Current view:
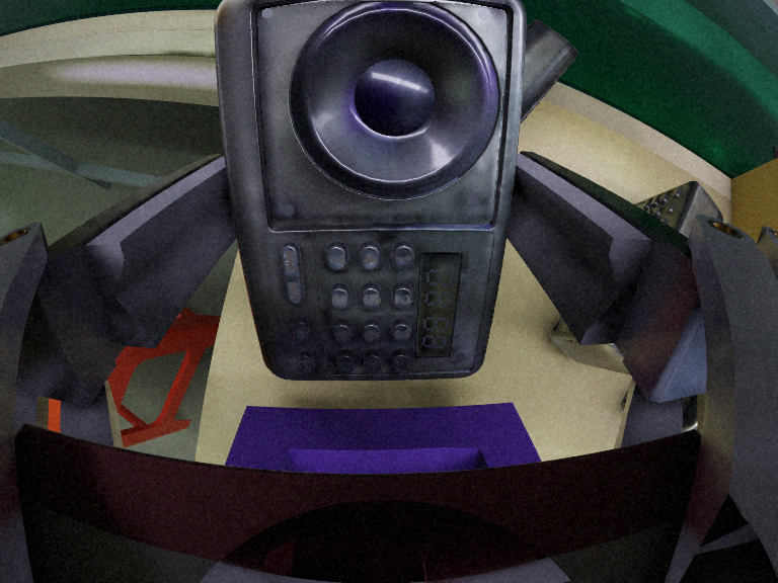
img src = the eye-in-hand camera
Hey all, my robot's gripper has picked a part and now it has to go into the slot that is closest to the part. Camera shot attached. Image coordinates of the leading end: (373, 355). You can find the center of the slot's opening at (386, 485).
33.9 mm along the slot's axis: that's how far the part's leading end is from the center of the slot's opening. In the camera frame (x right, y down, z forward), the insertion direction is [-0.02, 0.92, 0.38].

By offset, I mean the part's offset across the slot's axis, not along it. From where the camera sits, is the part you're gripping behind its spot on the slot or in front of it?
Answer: Behind

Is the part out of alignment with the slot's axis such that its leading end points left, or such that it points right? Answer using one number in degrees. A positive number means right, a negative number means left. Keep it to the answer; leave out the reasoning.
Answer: 1

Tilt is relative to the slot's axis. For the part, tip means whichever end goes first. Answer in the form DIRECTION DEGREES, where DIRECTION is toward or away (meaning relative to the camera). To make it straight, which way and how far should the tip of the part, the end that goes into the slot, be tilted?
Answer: toward 9

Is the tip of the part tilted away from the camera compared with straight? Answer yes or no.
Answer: yes

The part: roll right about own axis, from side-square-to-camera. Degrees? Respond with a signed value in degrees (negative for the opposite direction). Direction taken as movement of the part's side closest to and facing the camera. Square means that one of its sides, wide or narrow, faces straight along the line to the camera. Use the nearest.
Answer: -1

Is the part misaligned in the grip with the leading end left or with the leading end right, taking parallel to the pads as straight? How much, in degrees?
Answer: 0 degrees

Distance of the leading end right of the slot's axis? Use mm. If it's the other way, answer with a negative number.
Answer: -4.8
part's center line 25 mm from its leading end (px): (372, 293)
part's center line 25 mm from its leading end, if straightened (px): (374, 287)
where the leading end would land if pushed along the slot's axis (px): (373, 428)
